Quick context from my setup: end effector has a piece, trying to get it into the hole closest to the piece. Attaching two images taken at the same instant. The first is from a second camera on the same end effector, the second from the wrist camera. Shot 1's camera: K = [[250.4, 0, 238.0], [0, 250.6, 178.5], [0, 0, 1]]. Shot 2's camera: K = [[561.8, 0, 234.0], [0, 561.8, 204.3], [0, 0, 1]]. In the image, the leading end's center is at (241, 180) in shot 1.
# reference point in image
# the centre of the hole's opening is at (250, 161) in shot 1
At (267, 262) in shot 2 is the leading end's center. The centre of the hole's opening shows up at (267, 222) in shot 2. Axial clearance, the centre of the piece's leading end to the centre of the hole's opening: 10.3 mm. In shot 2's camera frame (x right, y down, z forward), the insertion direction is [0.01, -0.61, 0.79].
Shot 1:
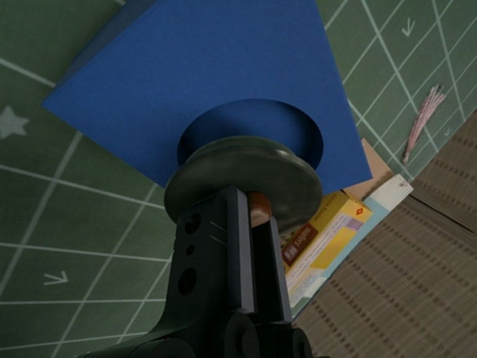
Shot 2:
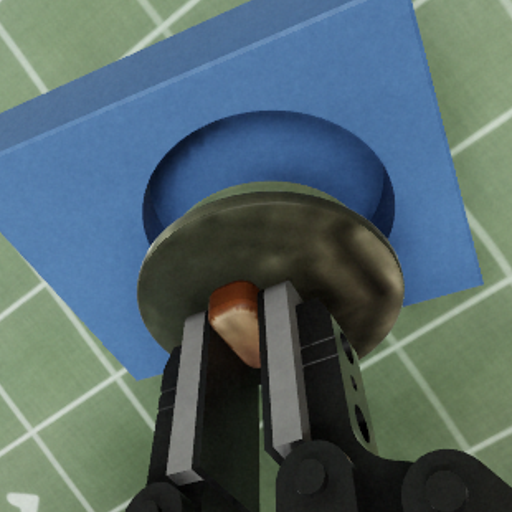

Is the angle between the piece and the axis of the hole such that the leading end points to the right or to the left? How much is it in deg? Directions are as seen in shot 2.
0°
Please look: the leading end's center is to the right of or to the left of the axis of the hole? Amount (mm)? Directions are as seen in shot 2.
left, 0.7 mm
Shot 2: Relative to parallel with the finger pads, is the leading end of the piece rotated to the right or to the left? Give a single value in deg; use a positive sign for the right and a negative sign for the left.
0
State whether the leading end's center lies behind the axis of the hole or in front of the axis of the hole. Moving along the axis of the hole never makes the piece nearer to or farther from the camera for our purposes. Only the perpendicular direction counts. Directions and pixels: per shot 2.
behind
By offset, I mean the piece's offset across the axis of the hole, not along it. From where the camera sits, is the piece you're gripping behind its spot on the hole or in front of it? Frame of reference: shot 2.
Behind
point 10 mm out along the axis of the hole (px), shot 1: (251, 179)
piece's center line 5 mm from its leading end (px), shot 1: (242, 190)
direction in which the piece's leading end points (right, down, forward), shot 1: [-0.04, -0.77, 0.64]
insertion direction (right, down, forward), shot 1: [-0.04, -0.77, 0.63]
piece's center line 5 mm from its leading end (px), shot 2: (268, 277)
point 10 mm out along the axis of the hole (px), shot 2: (269, 249)
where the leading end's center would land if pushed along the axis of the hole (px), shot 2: (266, 234)
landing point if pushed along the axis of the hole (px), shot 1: (240, 162)
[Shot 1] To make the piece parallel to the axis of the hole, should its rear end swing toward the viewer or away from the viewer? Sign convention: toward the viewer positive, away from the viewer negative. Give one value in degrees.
0
